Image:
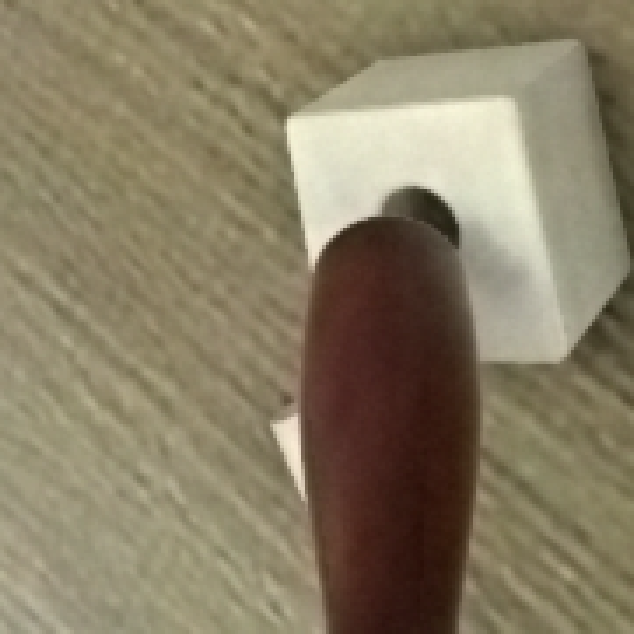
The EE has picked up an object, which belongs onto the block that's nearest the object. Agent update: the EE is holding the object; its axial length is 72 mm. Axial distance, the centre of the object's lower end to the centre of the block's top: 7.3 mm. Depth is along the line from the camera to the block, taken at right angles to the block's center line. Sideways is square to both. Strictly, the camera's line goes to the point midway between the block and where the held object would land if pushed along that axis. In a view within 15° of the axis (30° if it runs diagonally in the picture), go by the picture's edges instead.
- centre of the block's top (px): (416, 235)
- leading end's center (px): (388, 280)
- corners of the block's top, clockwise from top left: (279, 115), (512, 95), (566, 365), (325, 368)
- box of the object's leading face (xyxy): [310, 210, 467, 349]
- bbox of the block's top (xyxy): [279, 95, 566, 368]
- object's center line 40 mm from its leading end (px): (402, 579)
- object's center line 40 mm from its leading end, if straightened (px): (211, 444)
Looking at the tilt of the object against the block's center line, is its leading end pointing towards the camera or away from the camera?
away
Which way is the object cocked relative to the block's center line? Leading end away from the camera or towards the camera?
away
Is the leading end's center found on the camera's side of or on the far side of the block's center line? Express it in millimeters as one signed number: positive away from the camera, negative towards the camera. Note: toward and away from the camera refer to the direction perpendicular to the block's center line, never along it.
2
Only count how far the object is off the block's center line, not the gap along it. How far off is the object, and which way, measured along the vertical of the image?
2 mm toward the bottom
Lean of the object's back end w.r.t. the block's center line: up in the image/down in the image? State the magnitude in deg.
down, 27.9°
